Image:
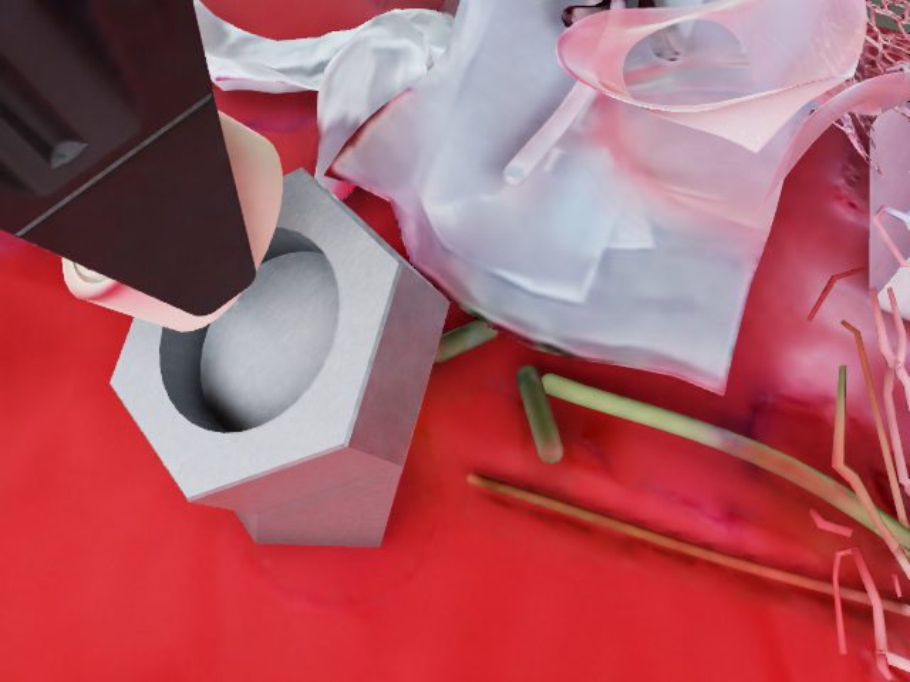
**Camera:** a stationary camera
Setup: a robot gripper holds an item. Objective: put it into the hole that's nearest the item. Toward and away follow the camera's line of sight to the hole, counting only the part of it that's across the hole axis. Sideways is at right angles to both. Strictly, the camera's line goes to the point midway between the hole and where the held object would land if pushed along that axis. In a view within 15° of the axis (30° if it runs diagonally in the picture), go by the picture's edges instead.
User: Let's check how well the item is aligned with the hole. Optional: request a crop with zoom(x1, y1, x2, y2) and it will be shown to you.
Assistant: zoom(80, 0, 600, 520)
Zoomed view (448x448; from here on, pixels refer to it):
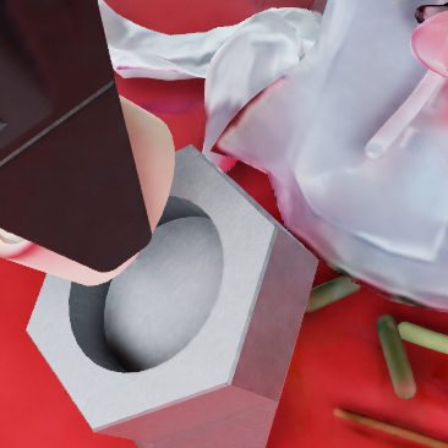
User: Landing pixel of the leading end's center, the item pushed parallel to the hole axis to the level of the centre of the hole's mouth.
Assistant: [137, 212]
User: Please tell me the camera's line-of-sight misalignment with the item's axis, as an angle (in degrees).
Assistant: 59.3
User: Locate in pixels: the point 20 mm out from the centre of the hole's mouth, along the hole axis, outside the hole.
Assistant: [72, 246]
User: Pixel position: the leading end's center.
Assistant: [117, 200]
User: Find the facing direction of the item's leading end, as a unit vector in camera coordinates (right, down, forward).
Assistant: [0.61, 0.27, 0.75]
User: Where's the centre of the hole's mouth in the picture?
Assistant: [142, 281]
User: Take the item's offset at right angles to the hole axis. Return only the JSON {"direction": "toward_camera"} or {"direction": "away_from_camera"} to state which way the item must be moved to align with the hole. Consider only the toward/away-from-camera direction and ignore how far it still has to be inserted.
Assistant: {"direction": "toward_camera"}
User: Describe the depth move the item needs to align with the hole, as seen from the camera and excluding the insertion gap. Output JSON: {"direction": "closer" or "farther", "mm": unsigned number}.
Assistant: {"direction": "closer", "mm": 10.7}
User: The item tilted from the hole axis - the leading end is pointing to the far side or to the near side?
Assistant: near side
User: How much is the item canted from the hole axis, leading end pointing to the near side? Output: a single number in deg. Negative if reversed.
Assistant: 12.6
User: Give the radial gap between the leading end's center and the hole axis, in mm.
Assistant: 15.8
